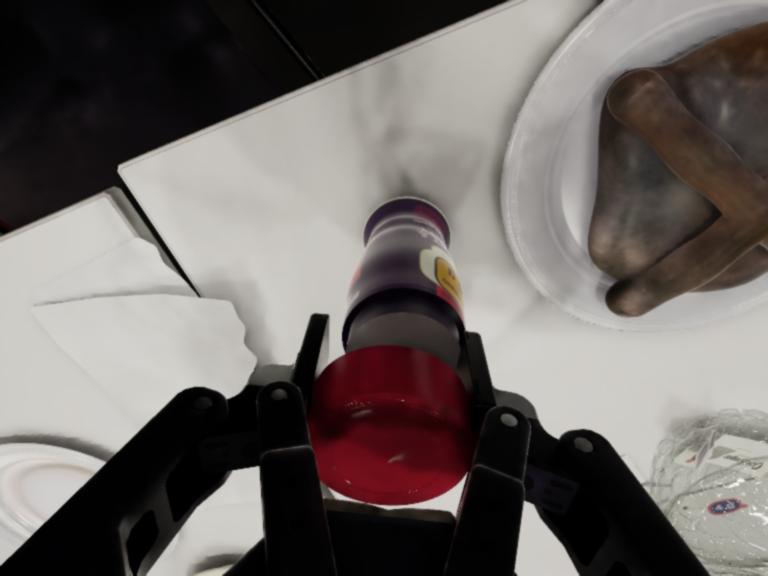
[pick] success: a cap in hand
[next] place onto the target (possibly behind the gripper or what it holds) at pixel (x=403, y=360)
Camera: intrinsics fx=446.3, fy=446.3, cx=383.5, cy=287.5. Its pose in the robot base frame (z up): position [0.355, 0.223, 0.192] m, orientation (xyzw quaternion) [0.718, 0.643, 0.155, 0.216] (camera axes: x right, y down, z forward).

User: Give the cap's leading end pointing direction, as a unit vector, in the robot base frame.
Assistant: [-0.03, 0.00, -1.00]
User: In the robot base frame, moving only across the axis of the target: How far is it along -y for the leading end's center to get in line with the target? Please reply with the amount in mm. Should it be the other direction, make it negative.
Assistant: -4.2
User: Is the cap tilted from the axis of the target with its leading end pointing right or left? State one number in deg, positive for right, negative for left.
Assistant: 0
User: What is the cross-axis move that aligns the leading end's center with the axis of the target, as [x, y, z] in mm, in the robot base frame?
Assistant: [-2.0, 4.2, 0.0]
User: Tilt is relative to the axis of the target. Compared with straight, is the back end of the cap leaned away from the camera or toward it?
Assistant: Away from the camera
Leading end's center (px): [389, 404]
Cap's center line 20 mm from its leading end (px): [387, 456]
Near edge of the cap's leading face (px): [391, 344]
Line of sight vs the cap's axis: 47°
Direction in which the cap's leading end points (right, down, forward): [0.05, -0.53, 0.84]
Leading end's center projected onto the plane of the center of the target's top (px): [392, 365]
